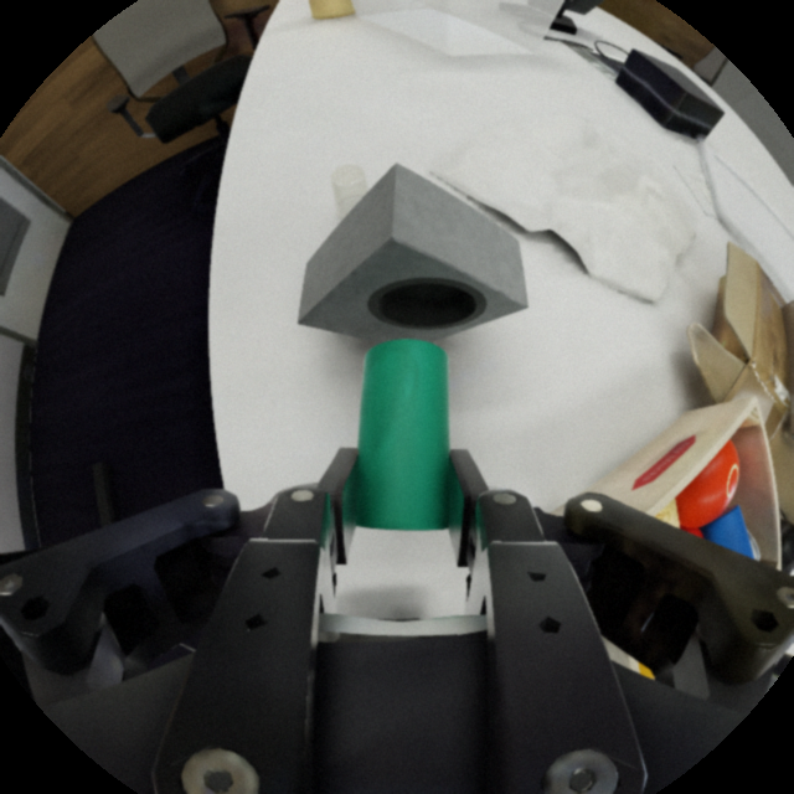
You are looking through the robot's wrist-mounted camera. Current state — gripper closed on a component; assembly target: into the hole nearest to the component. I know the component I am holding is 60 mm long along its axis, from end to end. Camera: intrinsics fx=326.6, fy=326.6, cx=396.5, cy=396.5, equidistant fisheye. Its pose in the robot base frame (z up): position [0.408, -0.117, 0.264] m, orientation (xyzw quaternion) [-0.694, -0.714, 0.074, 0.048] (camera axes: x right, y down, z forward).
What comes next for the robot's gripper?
Tilt the component's rear end 10 degrees to the far side, pivoting on its leading end. Shift the component 0.007 m right and 0.005 m to the near side. Then slide it straight in.

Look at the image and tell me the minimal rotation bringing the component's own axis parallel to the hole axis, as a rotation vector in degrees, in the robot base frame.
[0, 10, 0]

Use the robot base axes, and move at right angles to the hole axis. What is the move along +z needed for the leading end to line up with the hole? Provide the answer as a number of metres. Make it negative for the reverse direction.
0.006

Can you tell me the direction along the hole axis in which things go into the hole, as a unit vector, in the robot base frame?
[-1.00, 0.00, 0.00]

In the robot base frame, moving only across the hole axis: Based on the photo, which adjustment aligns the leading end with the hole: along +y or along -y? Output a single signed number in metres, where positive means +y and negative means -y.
0.007
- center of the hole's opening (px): (426, 307)
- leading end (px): (406, 358)
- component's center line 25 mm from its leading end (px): (404, 424)
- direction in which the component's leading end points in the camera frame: [0.03, -0.94, 0.35]
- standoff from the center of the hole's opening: 0.018 m
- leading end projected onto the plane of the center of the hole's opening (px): (407, 313)
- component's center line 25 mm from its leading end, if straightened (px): (404, 426)
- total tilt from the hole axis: 10 degrees
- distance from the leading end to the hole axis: 0.009 m
